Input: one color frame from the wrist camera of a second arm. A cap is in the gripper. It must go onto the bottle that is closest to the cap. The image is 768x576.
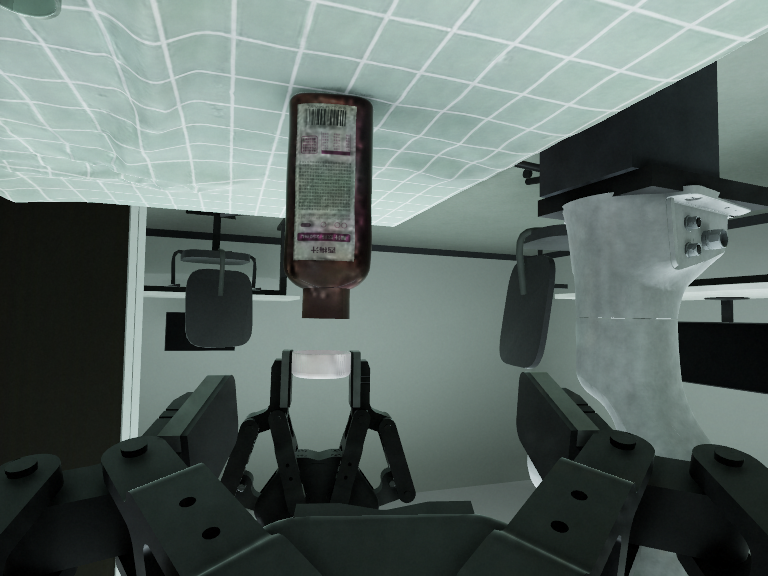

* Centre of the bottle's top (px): (325, 318)
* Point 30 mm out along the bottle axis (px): (324, 360)
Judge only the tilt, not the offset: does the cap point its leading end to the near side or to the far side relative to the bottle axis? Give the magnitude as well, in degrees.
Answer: 0°
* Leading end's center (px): (321, 351)
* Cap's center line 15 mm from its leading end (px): (321, 373)
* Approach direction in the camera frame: [0.02, -1.00, 0.06]
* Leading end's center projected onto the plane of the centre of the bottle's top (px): (322, 318)
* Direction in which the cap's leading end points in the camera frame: [0.02, -1.00, 0.06]
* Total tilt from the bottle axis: 0°
